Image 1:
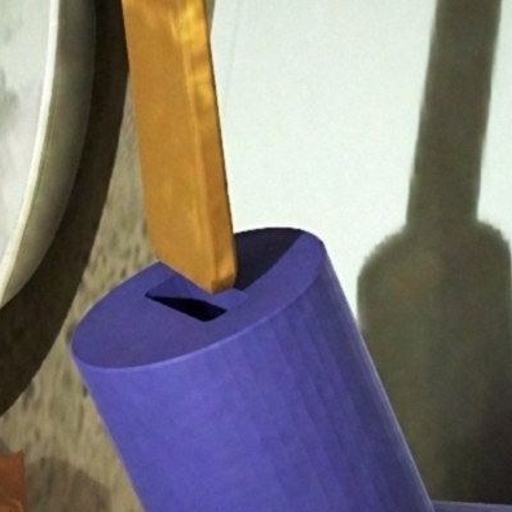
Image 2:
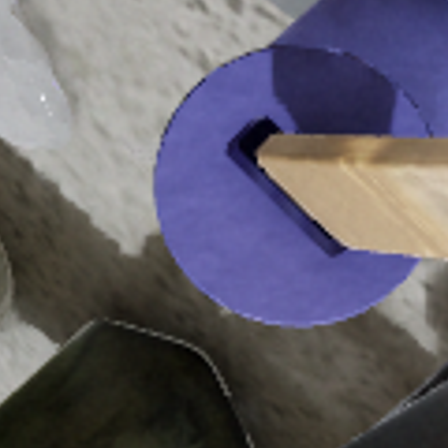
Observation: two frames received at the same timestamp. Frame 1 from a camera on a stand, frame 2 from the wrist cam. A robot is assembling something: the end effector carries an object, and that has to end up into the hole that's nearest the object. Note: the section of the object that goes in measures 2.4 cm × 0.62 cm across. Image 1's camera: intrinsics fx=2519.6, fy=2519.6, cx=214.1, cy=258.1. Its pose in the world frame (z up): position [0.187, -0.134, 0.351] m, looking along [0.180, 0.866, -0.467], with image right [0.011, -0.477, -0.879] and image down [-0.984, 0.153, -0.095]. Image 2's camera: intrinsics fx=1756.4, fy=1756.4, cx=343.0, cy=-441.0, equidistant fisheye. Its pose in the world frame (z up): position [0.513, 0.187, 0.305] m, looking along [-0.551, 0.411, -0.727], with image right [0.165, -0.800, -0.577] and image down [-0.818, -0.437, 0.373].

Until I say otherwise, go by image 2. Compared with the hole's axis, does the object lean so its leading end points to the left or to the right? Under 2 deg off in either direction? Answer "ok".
left
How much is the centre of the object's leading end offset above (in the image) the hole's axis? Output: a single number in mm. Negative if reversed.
-1
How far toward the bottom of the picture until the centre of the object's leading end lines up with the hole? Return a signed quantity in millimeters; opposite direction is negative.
-1
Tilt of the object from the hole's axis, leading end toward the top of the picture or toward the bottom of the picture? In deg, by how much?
down, 1 deg
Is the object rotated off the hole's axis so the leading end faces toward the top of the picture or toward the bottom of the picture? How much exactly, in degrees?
down, 1 deg
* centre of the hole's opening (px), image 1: [195, 295]
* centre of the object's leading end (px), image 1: [194, 273]
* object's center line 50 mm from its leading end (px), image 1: [163, 14]
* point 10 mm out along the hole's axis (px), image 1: [175, 248]
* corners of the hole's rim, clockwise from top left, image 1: [141, 295], [185, 268], [253, 295], [207, 323]
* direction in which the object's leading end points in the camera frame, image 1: [0.11, 0.90, 0.43]
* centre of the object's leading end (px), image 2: [307, 190]
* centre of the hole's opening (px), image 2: [297, 185]
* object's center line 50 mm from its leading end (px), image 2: [398, 198]
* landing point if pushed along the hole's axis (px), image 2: [308, 189]
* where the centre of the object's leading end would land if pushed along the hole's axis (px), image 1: [204, 294]
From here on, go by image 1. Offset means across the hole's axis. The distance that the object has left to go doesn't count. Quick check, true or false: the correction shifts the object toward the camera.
False
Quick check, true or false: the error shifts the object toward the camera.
True
